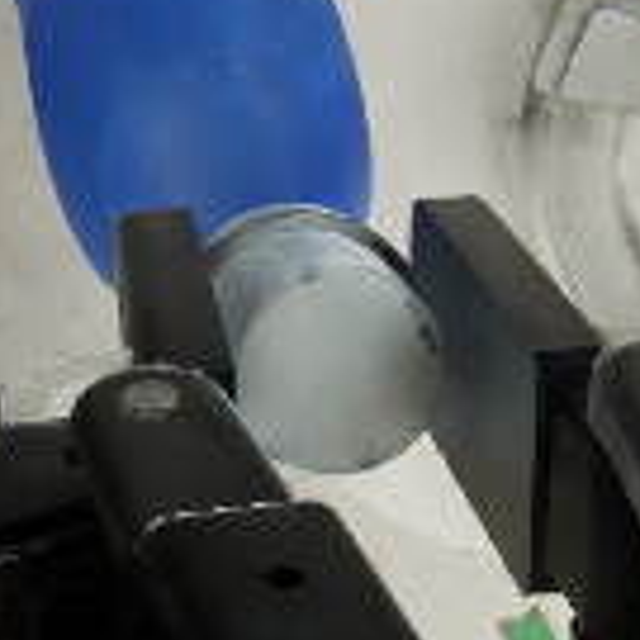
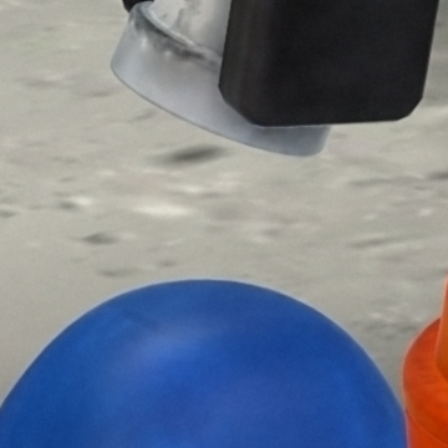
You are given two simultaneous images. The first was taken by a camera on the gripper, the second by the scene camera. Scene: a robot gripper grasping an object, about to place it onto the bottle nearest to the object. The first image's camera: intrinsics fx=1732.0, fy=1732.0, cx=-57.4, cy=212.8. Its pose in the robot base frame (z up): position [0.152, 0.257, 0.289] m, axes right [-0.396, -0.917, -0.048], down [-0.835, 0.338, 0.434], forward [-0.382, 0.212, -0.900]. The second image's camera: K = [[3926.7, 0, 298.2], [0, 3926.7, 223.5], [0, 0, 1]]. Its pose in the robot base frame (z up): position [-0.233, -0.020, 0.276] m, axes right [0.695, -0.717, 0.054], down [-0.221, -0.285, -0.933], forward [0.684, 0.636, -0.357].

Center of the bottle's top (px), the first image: (224, 222)
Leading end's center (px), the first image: (288, 326)
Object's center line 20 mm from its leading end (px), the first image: (329, 363)
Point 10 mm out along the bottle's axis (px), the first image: (233, 262)
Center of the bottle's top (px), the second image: (192, 297)
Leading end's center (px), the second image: (215, 108)
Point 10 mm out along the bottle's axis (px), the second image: (196, 215)
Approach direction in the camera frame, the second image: [-0.05, 0.93, 0.36]
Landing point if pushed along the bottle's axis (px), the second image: (205, 310)
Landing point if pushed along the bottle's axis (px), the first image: (260, 222)
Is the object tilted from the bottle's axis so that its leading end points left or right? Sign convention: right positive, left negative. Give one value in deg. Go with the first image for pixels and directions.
-7
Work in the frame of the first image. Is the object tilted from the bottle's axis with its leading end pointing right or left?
Left
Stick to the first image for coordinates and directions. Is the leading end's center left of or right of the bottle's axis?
Right
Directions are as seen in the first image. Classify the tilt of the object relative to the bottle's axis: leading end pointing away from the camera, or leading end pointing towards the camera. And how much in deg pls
Away, 19°
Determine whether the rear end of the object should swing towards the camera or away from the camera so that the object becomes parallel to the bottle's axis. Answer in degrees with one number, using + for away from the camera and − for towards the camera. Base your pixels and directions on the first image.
+19
